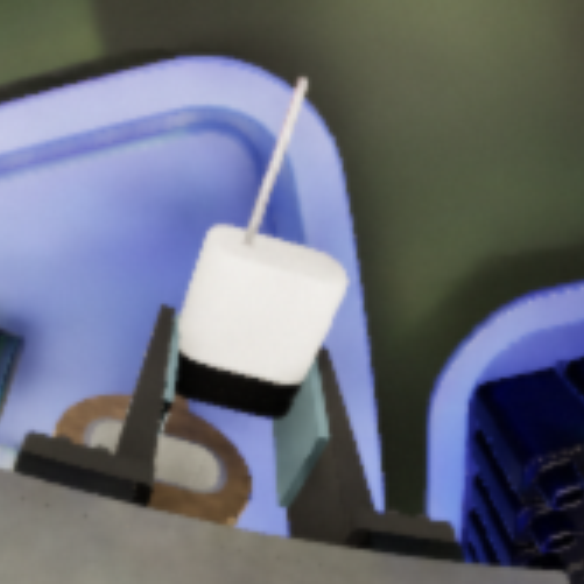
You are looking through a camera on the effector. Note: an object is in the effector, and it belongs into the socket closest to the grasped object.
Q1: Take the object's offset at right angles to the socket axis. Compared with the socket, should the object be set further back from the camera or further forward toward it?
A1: Further forward
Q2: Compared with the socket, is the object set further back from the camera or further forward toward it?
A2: Further back
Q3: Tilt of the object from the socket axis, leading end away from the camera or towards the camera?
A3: Away
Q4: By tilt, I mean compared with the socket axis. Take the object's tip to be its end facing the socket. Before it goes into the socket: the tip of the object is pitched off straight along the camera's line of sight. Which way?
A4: Away from the lens
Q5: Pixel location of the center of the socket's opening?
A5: (155, 454)
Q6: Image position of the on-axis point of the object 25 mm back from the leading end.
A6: (254, 320)
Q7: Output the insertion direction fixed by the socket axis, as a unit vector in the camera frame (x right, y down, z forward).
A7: [-0.30, 0.89, 0.33]
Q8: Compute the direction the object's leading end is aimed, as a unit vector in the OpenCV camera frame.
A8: [-0.26, 0.87, 0.42]
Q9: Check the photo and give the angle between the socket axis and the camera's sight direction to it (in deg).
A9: 53.3
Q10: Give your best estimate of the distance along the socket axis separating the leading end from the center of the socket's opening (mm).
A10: 25.8
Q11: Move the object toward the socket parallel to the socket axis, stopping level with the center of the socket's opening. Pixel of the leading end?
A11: (197, 453)
